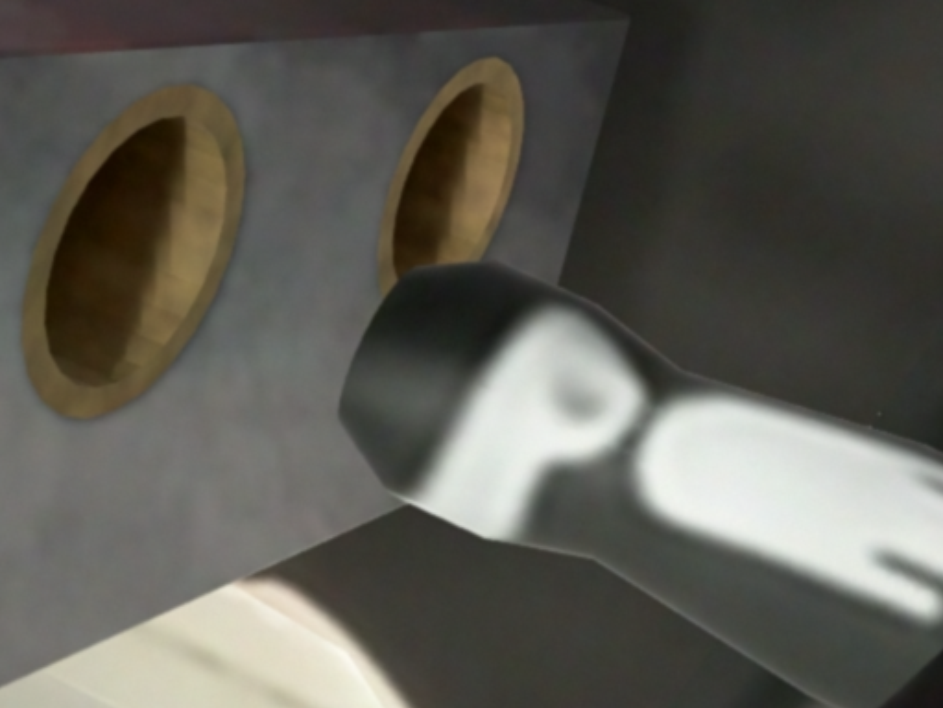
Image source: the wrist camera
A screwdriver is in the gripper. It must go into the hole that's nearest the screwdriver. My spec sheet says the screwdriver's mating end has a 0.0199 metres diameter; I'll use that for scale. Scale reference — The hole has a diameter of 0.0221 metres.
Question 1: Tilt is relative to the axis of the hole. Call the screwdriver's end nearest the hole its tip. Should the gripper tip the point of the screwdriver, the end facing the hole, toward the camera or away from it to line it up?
Away from it
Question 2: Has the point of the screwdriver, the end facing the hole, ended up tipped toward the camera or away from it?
Toward the camera
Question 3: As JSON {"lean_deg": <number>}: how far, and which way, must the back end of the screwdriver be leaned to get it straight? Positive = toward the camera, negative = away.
{"lean_deg": 10}
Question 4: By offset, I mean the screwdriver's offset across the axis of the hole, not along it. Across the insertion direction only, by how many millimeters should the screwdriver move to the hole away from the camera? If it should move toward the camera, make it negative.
-8 mm
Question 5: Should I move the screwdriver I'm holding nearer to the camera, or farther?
I should move it nearer.
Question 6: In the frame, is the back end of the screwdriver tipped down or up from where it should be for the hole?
down
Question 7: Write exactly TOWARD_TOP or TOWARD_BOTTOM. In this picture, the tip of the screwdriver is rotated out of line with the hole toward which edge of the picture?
TOWARD_TOP
